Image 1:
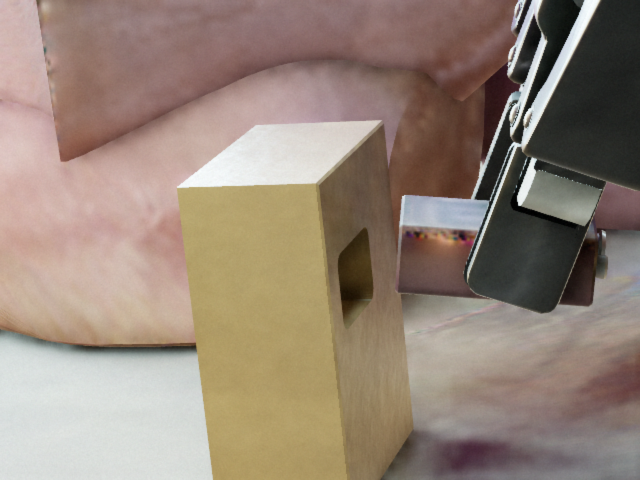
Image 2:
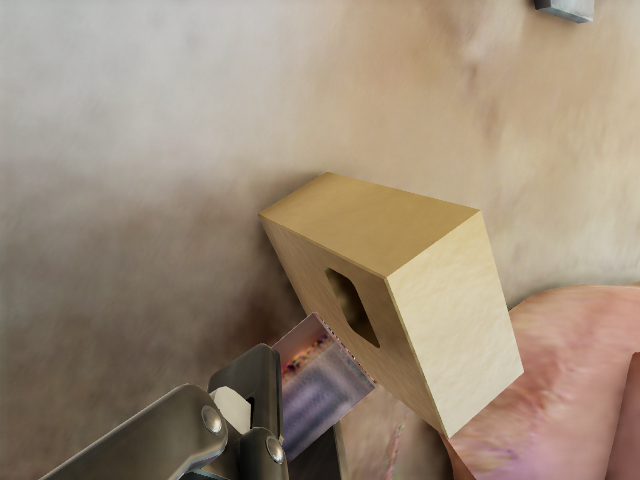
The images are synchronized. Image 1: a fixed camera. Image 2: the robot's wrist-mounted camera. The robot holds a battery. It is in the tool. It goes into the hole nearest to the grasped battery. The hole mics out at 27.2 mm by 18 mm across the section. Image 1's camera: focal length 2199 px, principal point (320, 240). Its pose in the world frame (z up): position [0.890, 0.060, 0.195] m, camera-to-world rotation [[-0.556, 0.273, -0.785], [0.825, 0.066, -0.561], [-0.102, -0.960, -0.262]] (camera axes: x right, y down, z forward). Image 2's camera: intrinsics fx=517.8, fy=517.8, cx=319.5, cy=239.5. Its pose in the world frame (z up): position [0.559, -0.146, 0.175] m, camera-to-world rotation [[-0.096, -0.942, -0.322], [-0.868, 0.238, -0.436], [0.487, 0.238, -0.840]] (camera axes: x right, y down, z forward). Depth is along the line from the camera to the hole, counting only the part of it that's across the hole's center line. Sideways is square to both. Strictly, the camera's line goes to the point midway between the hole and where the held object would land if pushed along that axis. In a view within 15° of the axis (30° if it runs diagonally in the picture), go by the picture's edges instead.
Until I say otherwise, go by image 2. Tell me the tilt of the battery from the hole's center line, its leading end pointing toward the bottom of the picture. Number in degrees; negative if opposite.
-4
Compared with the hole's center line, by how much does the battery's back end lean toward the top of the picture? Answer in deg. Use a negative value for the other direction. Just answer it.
-4
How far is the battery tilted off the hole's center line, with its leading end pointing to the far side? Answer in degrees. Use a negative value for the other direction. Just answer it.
-15
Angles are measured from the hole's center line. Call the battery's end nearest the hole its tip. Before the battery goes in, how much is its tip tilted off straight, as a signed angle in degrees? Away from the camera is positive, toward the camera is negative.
-15°
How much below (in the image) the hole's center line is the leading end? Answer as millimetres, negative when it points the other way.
8.9
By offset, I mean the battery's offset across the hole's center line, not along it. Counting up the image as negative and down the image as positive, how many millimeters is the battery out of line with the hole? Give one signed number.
+8.9 mm
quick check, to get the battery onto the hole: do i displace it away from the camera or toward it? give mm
away from the camera, 0.9 mm
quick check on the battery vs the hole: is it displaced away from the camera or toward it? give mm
toward the camera, 0.9 mm
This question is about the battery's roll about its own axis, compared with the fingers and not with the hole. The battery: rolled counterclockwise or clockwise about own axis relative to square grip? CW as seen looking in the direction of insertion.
clockwise
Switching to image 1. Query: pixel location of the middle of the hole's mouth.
(356, 277)
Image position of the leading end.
(398, 243)
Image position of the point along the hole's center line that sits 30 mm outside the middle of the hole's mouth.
(482, 275)
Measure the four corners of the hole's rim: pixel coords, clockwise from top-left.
(367, 223), (374, 296), (344, 333), (336, 257)
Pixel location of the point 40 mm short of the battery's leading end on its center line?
(571, 255)
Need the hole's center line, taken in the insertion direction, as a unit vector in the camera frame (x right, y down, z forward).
[-0.96, 0.02, 0.29]
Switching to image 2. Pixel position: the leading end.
(345, 348)
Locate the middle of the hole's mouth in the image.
(351, 306)
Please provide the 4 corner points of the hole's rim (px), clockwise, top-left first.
(320, 262), (352, 280), (382, 351), (350, 328)
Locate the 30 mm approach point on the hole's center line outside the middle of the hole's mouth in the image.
(269, 365)
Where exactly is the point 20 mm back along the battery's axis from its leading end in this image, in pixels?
(293, 393)
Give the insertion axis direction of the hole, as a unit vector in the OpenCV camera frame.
[0.80, -0.52, 0.31]
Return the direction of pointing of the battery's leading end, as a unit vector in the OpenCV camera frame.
[0.77, -0.64, 0.08]
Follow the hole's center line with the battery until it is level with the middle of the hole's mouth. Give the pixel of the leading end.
(369, 330)
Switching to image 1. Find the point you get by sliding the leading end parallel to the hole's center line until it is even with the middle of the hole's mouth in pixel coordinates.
(360, 244)
